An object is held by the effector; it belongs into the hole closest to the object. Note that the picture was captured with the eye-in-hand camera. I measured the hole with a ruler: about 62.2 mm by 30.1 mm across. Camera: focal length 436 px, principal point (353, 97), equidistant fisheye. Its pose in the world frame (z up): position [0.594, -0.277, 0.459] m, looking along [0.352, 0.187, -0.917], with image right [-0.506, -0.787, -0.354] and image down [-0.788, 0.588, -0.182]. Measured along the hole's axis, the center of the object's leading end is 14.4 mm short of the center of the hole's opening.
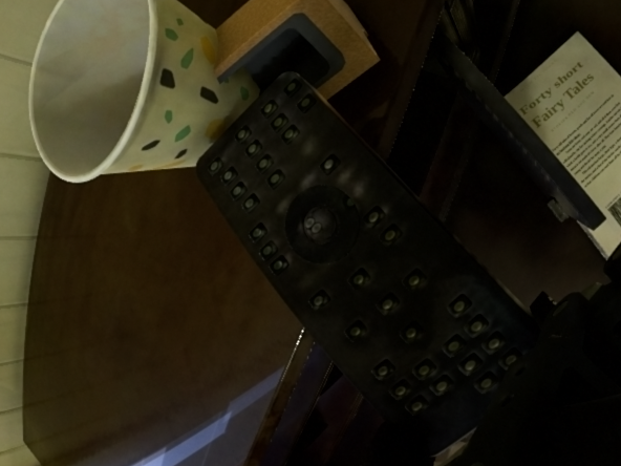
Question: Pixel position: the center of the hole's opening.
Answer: (258, 91)
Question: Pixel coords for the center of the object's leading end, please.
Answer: (251, 124)
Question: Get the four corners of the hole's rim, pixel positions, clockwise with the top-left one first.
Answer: (184, 115), (291, 24), (334, 67), (232, 147)
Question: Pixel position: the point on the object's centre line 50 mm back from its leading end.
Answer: (325, 216)
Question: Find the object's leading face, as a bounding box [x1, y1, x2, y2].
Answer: [192, 67, 308, 173]
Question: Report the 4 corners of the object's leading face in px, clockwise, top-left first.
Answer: (284, 67), (308, 88), (224, 173), (192, 163)
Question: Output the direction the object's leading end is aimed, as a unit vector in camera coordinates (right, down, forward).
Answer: [-0.63, -0.64, 0.44]
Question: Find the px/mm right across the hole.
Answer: 2.3
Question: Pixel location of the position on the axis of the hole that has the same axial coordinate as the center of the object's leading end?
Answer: (263, 113)
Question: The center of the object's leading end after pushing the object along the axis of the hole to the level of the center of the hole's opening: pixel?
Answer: (247, 102)
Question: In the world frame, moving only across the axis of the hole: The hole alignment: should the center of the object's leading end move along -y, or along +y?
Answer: -y
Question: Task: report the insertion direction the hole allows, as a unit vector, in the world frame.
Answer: [0.89, 0.00, -0.45]
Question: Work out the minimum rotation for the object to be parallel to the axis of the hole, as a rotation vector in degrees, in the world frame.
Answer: [-5, 23, -11]
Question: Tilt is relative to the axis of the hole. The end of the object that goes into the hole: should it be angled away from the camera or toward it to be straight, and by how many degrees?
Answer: Away from the camera, 13°
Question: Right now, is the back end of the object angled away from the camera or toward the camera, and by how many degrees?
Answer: Away from the camera, 13 degrees
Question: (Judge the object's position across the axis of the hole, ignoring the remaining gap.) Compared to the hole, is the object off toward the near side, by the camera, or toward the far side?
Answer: Toward the far side, 4.8 mm.
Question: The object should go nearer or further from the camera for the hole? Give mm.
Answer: Nearer, 4.8 mm.
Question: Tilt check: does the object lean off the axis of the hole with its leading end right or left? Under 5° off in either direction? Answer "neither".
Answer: left
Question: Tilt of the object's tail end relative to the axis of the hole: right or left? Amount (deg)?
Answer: right, 23°
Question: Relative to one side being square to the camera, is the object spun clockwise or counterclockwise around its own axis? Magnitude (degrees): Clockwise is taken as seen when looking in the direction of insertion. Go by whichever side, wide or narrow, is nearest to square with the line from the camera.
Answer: counterclockwise, 14°
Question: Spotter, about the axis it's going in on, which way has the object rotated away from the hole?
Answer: Clockwise
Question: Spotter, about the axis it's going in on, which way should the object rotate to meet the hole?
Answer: Counterclockwise
